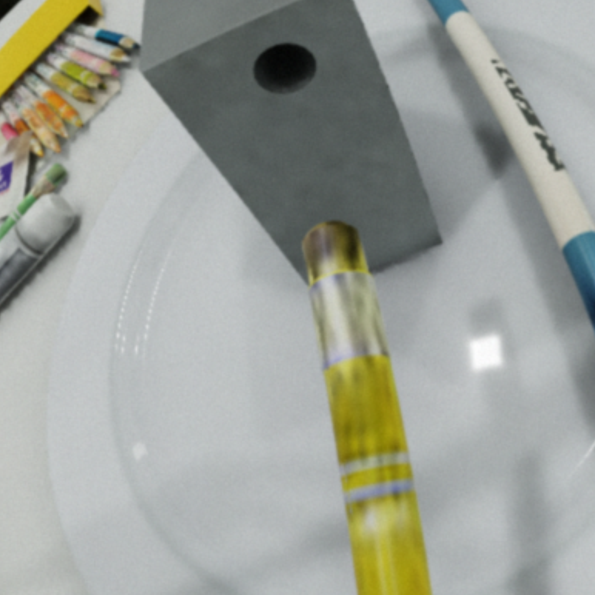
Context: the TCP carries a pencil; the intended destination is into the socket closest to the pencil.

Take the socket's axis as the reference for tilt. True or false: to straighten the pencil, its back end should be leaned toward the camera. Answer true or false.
true
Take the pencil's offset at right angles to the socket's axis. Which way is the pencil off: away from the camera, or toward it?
away
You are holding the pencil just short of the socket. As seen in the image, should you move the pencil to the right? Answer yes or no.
No
